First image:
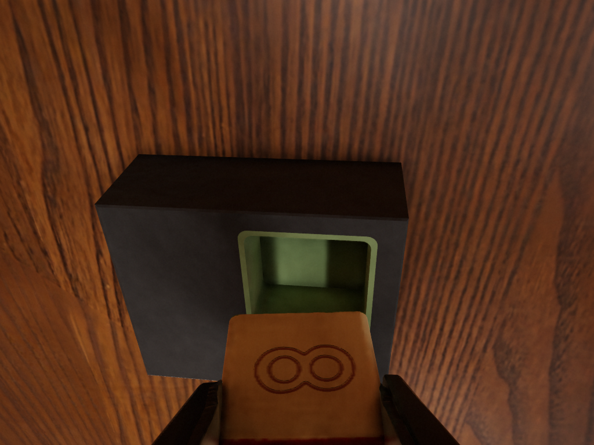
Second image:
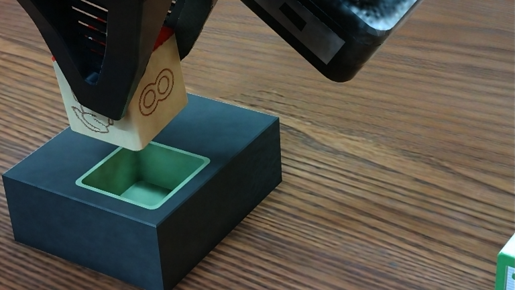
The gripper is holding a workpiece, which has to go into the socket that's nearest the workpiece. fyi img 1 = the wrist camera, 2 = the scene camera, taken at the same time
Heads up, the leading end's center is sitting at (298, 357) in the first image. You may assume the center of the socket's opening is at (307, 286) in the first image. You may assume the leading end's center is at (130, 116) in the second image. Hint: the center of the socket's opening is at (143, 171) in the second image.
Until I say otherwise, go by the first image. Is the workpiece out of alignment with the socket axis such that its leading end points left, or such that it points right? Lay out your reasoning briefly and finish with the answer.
Leading end at (298, 357)
20 mm back along its center line: (301, 437)
If it were straight, that would be at (287, 437)
The difference has a component of 14.0 px right
At about 5.02 px/mm, that's 14.0 / 5.02 = 2.8 mm
Its tail end leans asin(2.8 / 20) = 8° that way, so its leading end points left
=> Left
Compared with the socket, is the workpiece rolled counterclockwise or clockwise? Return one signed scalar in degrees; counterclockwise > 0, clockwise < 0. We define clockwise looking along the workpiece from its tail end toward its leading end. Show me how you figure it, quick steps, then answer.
Across its leading end, its midline runs from (234, 359) to (363, 355)
Matched to the socket, that would run from (234, 360) to (363, 355)
So it's rolled about 1° clockwise
=> -1
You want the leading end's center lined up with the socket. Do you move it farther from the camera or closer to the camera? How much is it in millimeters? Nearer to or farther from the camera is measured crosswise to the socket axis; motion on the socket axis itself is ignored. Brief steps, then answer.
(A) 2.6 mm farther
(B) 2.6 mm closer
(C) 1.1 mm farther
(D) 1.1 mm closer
The first image: leading end at (298, 357), socket at (307, 286)
The second image: leading end at (130, 116), socket at (143, 171)
Let g be the gap along the axis, d the offset away from the first image's camera, and s the offset to the right in the first image
s ≈ 0.5 mm
In the first image it looks 16.6 mm out along the axis: 0.67 g + 0.74 d = 16.6
In the second image it looks -2.1 mm across the axis (right is positive): -0.68 d - 0.73 s = -2.1
Solving: g = 22.0 mm, d = 2.6 mm
=> B
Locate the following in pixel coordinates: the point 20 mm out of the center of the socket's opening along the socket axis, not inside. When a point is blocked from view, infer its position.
(298, 344)
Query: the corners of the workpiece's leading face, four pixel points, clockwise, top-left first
(228, 313), (367, 309), (359, 396), (239, 399)
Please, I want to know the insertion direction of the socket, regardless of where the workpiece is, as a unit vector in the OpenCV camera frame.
[0.12, -0.56, 0.82]
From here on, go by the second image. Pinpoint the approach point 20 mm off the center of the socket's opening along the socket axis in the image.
(137, 122)
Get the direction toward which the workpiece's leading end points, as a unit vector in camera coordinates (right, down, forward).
[0.11, 0.77, 0.63]
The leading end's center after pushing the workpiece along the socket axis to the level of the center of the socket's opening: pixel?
(137, 169)
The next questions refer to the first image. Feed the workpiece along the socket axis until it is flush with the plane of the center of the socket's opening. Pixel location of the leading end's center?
(308, 294)
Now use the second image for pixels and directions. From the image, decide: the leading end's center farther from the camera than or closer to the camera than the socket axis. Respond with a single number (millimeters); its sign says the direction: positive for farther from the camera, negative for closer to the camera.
1.5
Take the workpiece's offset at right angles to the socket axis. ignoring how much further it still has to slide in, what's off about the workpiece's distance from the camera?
it's too far
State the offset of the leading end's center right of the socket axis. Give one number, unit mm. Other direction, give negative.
-2.1
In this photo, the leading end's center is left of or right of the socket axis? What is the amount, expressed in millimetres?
2.1 mm left
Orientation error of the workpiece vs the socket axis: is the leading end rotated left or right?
Right
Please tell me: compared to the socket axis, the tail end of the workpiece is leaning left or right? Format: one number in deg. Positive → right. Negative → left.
-5
